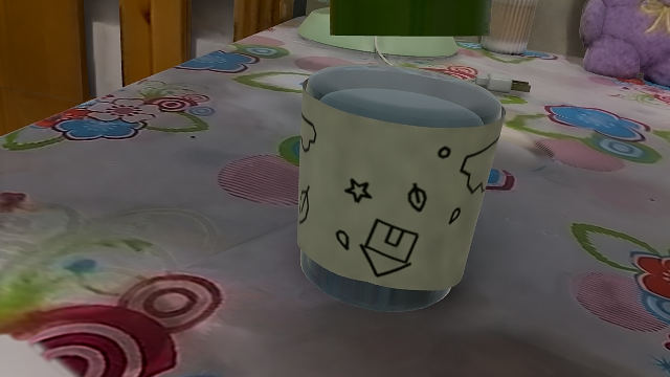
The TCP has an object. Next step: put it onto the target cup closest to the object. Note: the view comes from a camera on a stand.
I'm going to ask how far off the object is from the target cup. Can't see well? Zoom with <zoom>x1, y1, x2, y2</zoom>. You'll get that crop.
<zoom>270, 0, 620, 350</zoom>
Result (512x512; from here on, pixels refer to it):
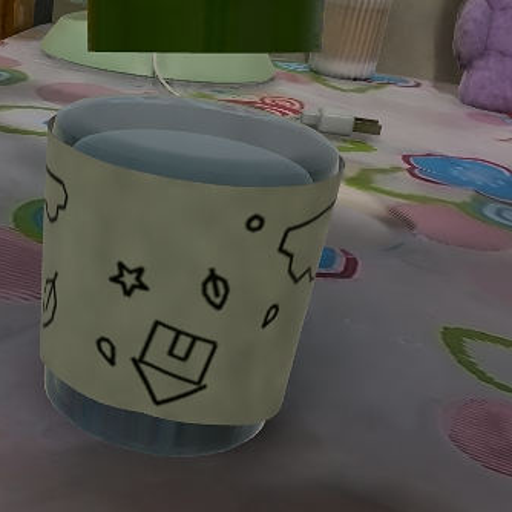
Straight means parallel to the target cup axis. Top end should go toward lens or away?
toward
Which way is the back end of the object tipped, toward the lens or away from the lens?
Away from the lens
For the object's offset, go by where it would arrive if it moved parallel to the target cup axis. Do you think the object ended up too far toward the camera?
No
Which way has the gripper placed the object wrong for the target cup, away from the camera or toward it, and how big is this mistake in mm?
Away from the camera, 3.5 mm.
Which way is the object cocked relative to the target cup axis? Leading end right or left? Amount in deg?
7° right
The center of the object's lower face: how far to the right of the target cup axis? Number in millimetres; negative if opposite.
-1.3
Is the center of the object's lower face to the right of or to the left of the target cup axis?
Left
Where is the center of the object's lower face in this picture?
[203, 51]
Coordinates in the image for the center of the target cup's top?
[197, 124]
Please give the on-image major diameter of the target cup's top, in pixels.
278
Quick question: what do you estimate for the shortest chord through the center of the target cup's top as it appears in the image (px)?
66
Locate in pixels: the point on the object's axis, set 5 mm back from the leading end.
[203, 28]
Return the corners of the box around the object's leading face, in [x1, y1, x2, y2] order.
[87, 50, 321, 53]
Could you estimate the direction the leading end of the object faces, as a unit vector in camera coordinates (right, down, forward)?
[0.00, 0.97, 0.26]
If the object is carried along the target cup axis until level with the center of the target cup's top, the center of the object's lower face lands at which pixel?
[192, 120]
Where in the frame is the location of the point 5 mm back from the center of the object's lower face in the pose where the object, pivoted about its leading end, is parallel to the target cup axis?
[206, 28]
